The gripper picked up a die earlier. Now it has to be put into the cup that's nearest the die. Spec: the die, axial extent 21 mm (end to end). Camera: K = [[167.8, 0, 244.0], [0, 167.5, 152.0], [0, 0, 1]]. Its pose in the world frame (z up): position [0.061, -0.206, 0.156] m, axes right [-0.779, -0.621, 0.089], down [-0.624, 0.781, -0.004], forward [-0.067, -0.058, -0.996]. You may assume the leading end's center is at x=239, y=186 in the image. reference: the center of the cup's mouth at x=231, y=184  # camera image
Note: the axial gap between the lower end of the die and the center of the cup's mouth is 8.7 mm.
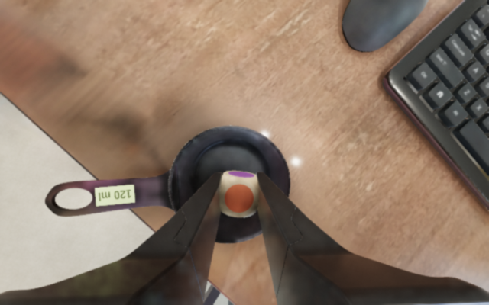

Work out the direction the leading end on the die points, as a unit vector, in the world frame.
[0.00, -0.10, -1.00]
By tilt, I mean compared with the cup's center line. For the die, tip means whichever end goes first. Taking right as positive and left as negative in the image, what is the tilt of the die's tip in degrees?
3°
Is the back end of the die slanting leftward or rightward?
It slants leftward.
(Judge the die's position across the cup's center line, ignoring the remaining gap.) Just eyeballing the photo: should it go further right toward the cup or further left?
It should go further left.
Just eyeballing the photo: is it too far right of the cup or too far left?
It's too far right.
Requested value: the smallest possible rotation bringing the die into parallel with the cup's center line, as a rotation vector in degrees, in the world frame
[6, 0, 0]
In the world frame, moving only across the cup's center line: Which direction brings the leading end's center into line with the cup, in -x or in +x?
+x
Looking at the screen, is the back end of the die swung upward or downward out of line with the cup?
downward
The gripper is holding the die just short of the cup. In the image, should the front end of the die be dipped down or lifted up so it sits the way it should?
down
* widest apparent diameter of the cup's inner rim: 118 px
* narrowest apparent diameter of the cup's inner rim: 113 px
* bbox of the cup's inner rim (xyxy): [171, 127, 288, 241]
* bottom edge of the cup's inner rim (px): x=231, y=243
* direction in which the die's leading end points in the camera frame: [-0.03, -0.07, 1.00]
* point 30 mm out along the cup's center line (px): x=232, y=195
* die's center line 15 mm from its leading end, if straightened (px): x=240, y=192
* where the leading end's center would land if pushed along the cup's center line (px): x=238, y=184
